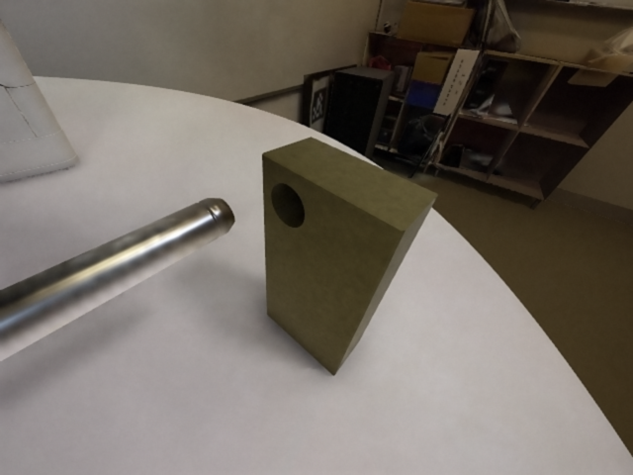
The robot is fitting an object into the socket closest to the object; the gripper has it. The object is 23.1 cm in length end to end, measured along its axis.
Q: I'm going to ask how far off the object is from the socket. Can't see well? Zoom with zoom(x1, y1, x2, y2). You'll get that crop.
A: zoom(50, 50, 360, 360)
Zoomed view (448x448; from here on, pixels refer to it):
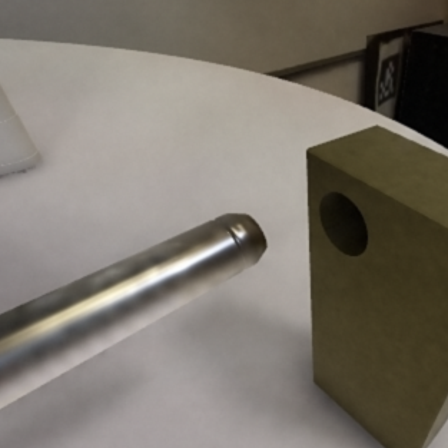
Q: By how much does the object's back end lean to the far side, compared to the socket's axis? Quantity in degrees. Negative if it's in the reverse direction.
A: 1
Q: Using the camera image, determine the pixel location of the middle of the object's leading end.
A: [258, 231]
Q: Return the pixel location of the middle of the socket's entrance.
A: [342, 225]
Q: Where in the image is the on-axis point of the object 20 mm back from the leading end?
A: [152, 279]
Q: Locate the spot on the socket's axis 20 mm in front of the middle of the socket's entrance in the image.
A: [269, 265]
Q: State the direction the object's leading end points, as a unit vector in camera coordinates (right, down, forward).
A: [0.65, -0.45, 0.61]
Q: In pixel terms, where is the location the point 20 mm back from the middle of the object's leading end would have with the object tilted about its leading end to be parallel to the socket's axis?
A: [153, 280]
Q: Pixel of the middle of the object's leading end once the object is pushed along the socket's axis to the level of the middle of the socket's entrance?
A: [325, 199]
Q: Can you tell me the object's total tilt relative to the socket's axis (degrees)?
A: 1
